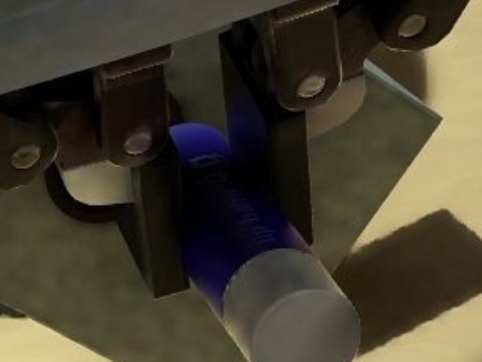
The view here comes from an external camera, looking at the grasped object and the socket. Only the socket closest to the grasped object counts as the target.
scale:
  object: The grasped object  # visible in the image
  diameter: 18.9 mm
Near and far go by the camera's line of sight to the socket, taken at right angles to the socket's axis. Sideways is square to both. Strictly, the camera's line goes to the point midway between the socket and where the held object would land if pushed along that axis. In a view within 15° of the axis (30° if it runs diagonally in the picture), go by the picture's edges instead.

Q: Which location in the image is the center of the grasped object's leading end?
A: [183, 172]

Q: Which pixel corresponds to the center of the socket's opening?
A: [115, 151]

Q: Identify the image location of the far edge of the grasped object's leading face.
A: [218, 204]

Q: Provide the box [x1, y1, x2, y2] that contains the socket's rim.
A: [53, 87, 176, 214]

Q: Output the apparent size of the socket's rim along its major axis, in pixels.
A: 141 px

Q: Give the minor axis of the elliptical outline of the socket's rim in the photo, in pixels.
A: 105 px

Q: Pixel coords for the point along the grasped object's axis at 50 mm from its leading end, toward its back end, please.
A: [273, 296]

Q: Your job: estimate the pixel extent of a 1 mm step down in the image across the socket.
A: 5.8

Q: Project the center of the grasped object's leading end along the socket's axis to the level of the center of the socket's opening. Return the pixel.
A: [166, 156]

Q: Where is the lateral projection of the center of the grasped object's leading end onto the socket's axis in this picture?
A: [132, 166]

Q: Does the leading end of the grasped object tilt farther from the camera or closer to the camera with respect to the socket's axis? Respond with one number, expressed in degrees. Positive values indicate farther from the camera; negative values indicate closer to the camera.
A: 13

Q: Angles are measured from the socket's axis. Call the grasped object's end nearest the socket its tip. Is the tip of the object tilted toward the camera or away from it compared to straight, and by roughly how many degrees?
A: Away from the camera, 13°

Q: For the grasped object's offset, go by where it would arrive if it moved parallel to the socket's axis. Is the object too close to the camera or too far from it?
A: Too far
